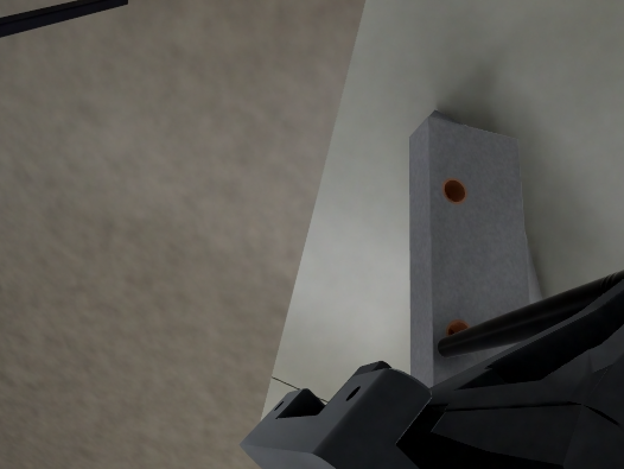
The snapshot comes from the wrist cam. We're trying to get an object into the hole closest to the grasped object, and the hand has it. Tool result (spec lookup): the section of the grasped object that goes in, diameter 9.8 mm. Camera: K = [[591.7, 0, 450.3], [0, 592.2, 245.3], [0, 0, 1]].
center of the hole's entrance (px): [459, 334]
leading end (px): [445, 348]
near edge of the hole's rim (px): [449, 338]
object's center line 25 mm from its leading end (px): [472, 339]
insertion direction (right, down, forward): [-0.47, 0.30, 0.83]
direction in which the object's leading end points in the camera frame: [-0.45, 0.28, 0.84]
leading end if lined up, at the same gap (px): [461, 334]
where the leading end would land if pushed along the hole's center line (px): [444, 348]
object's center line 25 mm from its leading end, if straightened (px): [473, 338]
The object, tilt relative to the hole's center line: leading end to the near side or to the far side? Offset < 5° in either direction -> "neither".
neither
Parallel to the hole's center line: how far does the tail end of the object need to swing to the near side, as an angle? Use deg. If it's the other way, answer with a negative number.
-1
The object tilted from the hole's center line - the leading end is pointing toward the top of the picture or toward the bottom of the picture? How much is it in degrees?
1° up
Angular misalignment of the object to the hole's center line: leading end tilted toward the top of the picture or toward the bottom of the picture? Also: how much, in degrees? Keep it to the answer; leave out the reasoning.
1° up
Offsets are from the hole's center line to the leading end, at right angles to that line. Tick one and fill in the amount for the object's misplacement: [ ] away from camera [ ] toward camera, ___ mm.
Toward camera, 10.1 mm
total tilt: 2°
